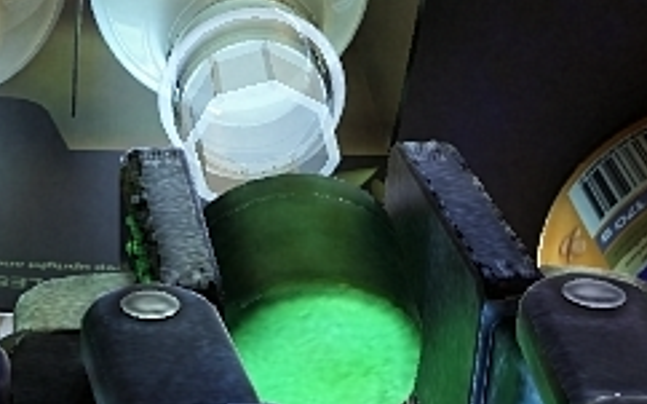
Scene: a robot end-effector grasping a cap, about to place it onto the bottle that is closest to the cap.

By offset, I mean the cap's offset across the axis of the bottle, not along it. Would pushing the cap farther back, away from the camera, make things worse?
No
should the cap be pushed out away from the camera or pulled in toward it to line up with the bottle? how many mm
pushed out away from the camera, 2.1 mm
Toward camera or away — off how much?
2.1 mm toward the camera.
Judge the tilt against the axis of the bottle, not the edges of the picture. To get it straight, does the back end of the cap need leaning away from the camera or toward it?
Toward the camera
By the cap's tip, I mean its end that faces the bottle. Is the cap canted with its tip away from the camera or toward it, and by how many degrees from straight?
Tip toward the camera, 10°
